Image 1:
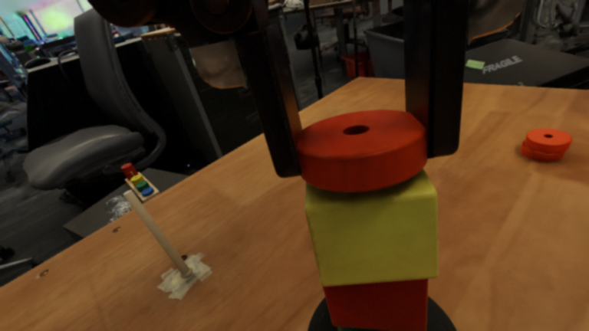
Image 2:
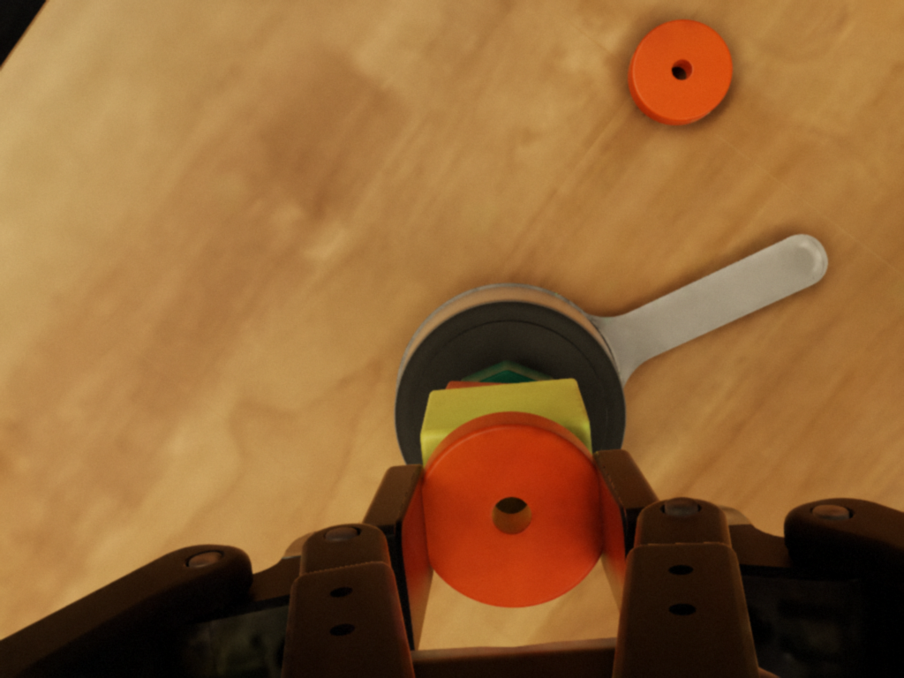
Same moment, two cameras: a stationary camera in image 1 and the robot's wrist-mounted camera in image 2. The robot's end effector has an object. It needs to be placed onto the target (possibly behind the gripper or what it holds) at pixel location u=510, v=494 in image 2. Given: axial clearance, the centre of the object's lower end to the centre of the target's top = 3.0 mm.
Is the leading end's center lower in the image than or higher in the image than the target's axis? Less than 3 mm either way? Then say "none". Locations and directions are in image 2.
none
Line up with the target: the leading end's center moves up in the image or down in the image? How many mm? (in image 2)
0.3 mm up
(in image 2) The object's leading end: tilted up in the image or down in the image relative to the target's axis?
Up
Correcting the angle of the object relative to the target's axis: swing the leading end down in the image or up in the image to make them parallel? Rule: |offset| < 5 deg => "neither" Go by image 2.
Down
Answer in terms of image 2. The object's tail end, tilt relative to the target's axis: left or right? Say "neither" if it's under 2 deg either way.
neither
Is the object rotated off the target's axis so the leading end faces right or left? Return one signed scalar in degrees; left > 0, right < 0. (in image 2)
1
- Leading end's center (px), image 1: [359, 161]
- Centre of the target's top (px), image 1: [361, 170]
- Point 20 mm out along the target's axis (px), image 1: [354, 108]
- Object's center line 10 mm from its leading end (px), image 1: [355, 129]
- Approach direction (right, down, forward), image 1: [0.22, 0.82, 0.53]
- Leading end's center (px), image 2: [511, 498]
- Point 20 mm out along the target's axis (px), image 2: [511, 520]
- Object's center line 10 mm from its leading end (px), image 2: [512, 519]
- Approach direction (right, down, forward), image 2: [0.06, -0.05, 1.00]
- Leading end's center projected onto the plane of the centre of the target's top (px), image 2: [510, 495]
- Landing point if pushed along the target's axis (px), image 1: [360, 169]
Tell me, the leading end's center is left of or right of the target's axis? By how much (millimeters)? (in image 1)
0.1 mm left
